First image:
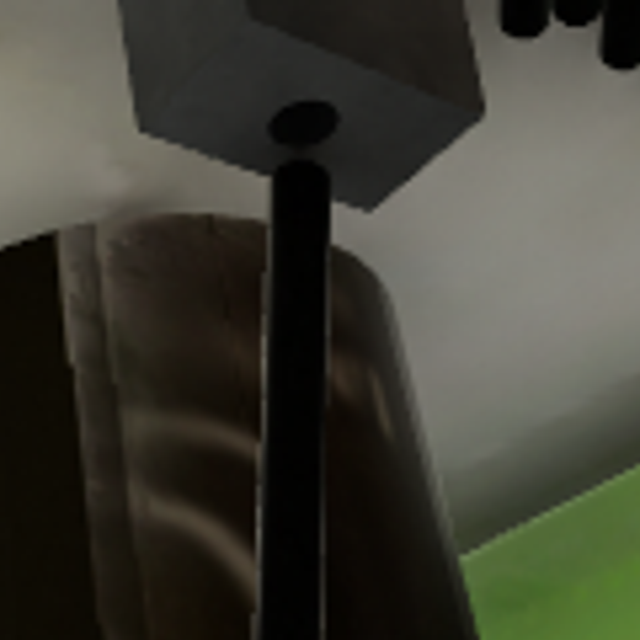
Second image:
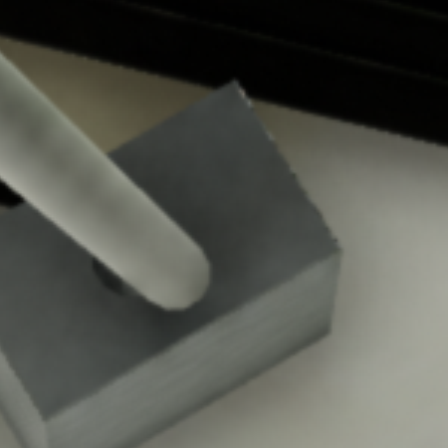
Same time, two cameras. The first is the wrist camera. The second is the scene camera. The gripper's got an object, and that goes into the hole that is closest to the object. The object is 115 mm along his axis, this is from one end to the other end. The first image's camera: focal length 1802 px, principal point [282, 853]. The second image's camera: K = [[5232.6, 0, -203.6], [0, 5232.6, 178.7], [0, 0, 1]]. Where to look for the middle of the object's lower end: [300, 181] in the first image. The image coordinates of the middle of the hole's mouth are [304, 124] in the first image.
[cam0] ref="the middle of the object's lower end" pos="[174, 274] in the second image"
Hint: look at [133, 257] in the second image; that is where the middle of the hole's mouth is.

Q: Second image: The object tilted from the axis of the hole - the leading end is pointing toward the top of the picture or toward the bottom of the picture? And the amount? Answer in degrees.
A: 8 degrees up
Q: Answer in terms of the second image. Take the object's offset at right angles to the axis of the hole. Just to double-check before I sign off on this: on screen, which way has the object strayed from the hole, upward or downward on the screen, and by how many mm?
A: Downward, 1.6 mm
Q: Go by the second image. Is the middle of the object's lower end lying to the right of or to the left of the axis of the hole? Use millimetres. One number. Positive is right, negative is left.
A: 2.4
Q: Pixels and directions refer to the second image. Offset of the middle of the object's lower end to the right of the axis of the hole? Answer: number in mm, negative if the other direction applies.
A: 2.4
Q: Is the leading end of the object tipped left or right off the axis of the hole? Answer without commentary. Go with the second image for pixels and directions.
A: Right
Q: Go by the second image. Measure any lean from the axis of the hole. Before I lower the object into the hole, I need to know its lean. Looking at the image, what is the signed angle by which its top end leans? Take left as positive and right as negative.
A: 7°
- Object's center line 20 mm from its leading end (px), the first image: [293, 440]
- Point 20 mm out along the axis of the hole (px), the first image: [350, 392]
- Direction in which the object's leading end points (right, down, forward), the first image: [0.02, -0.95, 0.31]
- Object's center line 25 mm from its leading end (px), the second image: [122, 227]
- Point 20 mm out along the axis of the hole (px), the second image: [132, 171]
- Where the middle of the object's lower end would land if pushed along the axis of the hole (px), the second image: [174, 283]
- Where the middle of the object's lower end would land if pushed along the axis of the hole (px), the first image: [294, 151]
